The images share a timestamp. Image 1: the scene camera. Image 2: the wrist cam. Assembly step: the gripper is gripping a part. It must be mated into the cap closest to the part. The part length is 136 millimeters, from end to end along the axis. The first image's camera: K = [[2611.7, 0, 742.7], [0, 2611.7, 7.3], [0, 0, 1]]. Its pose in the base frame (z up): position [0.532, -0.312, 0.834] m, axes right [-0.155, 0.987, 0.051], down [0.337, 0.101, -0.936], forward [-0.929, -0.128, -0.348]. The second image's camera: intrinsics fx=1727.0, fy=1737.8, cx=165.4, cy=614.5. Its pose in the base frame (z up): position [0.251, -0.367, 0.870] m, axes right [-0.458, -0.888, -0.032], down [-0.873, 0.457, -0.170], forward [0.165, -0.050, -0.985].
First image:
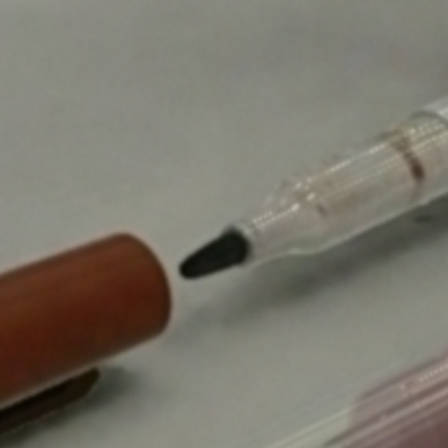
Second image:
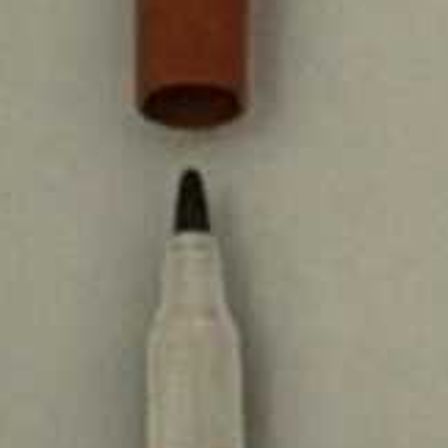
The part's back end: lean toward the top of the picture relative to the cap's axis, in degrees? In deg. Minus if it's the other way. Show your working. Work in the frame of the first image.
Leading end at (181, 272)
30 mm back along its center line: (391, 173)
If it were straight, that would be at (395, 187)
The difference has a component of 15.0 px toward the top of the picture
At about 9.42 px/mm, that's 15.0 / 9.42 = 1.6 mm
Its back end leans asin(1.6 / 30) = 3° that way, so its leading end points toward the bottom of the picture
So: 3
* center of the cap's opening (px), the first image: (135, 286)
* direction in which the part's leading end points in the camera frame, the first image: [-0.58, 0.27, -0.77]
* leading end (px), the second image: (190, 168)
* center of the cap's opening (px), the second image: (192, 107)
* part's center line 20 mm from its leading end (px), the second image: (194, 376)
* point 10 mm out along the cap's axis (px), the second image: (191, 211)
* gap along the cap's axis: 5.7 mm
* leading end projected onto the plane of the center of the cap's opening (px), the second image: (191, 110)
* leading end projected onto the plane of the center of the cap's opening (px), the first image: (136, 290)
